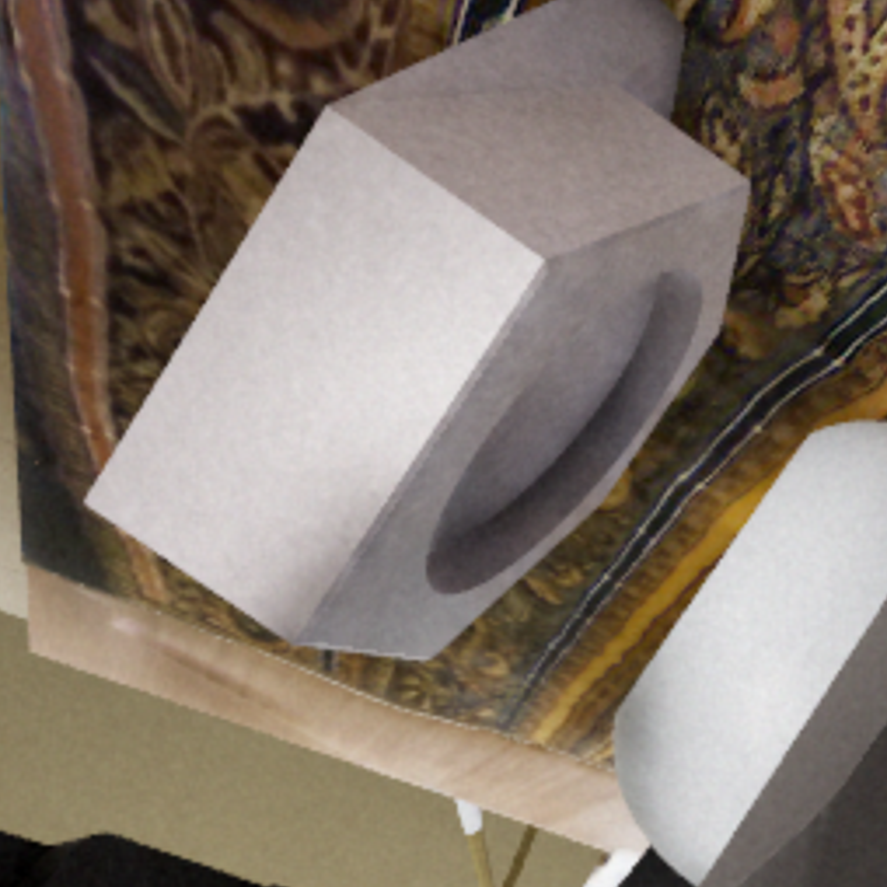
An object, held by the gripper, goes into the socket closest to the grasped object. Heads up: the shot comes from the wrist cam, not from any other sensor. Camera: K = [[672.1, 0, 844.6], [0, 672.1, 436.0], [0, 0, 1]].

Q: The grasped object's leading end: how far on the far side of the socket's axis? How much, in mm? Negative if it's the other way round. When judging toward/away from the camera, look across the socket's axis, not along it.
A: -16.3
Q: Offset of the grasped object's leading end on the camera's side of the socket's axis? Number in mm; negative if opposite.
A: +16.3
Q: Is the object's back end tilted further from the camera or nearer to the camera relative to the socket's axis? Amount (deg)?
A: 0°
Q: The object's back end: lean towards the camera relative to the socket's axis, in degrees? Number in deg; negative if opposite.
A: 0
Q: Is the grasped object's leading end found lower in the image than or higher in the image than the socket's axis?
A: lower
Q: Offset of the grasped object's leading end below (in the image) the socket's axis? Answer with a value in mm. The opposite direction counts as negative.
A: +5.3
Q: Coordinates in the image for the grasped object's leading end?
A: (718, 566)
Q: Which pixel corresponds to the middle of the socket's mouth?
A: (586, 431)
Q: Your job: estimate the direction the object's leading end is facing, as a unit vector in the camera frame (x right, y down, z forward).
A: [-0.82, -0.57, -0.04]
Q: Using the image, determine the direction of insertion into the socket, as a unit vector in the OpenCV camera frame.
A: [-0.81, -0.58, -0.03]
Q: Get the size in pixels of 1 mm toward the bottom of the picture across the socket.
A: 6.0
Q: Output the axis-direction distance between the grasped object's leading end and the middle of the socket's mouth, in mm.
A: 31.8 mm
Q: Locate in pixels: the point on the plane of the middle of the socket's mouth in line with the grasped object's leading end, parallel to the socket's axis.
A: (538, 440)
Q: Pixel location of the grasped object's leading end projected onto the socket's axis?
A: (739, 538)
